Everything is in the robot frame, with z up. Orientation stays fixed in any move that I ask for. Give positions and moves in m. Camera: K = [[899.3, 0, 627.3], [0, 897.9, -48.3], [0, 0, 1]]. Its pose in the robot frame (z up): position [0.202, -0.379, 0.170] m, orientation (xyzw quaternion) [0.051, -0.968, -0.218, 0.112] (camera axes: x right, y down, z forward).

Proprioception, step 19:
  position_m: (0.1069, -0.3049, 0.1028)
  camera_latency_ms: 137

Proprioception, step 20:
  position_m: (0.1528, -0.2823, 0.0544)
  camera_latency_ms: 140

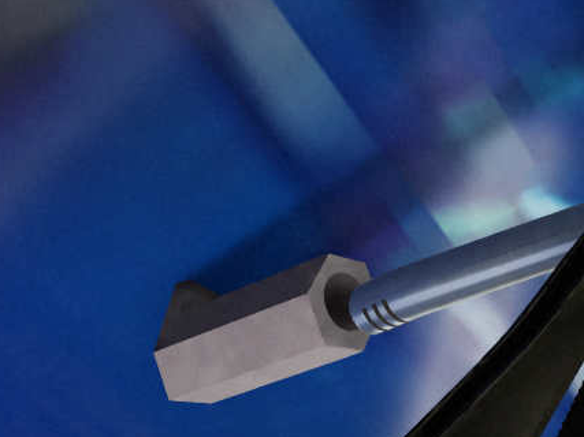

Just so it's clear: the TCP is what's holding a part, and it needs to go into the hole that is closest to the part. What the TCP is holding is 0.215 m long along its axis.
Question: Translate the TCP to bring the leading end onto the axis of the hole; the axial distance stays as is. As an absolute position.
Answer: (0.1509, -0.2825, 0.0495)

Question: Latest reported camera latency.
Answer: 140 ms

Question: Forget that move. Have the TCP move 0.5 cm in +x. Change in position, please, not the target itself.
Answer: (0.0050, 0.0000, 0.0000)
